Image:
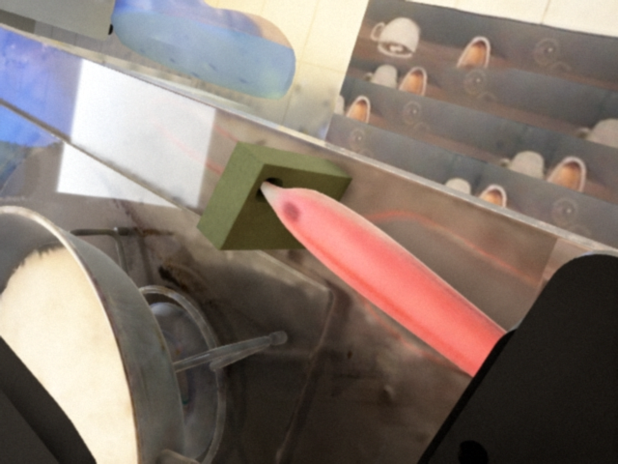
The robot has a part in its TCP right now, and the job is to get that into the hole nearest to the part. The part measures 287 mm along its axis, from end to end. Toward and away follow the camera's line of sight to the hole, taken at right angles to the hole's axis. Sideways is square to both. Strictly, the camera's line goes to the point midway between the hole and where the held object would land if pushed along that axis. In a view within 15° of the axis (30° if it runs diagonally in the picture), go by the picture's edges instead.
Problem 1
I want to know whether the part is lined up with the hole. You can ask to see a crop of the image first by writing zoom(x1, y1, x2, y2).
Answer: zoom(220, 150, 320, 250)
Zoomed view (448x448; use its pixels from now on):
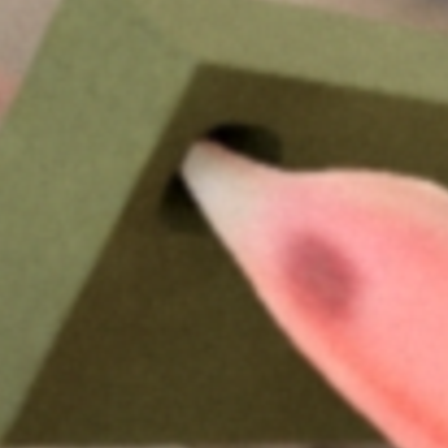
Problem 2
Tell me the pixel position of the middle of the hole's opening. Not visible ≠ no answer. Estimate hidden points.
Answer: (221, 180)
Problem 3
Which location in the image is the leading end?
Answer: (199, 160)
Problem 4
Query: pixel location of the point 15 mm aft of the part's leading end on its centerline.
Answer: (298, 235)
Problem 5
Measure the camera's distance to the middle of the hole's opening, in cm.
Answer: 24.8 cm
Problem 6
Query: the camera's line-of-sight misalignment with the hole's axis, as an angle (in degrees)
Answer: 54.0
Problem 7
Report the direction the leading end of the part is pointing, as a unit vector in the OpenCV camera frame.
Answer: [-0.67, -0.52, 0.54]
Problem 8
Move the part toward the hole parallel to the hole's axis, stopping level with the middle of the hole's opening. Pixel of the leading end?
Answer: (191, 154)
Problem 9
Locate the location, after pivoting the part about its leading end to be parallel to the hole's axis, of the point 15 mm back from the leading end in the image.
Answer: (295, 245)
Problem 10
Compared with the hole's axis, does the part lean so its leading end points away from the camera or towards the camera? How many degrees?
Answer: 2.4° away
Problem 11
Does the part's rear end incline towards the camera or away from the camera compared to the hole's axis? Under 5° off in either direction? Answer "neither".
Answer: neither
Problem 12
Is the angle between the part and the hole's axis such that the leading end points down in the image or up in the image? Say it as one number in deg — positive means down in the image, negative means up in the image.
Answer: 3.5
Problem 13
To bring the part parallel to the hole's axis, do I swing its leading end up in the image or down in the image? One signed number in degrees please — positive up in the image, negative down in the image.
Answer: 3.5
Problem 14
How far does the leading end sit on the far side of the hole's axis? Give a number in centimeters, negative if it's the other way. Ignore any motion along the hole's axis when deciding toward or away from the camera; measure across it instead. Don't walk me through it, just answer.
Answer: -0.66
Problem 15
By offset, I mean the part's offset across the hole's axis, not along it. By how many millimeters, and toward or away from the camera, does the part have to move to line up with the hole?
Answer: 6.6 mm away from the camera.
